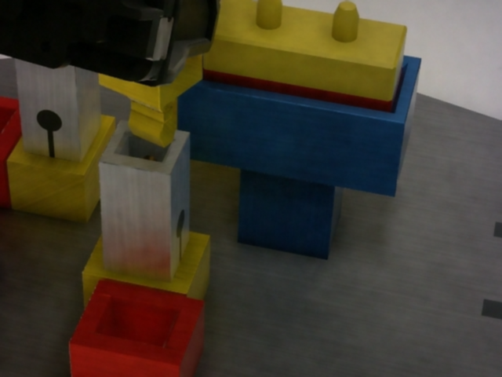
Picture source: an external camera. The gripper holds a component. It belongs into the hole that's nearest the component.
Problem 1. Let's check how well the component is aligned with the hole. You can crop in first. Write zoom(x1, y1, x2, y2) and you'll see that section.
zoom(100, 50, 220, 170)
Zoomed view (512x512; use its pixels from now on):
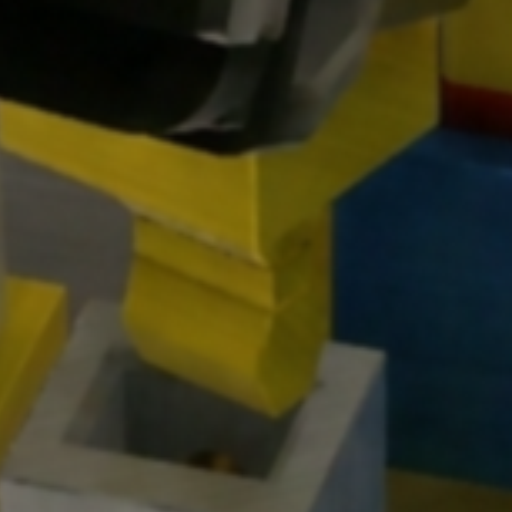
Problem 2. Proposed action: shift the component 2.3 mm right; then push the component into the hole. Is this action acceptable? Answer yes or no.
No. That move goes the wrong way. Swing the component's top 3° towards the camera, pivoting on its bottom. Roll it 21° counterclockwise, as seen from its top. Shift the component 2.3 mm left. Then guide it straight in.
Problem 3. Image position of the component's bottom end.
[226, 376]
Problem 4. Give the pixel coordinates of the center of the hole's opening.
[193, 412]
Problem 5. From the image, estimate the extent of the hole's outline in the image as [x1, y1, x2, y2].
[69, 348, 315, 477]
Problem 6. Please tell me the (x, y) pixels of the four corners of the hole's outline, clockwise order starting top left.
[116, 348], [315, 385], [271, 477], [69, 439]
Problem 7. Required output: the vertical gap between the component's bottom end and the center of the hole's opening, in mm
3.1 mm
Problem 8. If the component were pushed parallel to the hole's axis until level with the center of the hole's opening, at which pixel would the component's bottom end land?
[227, 412]
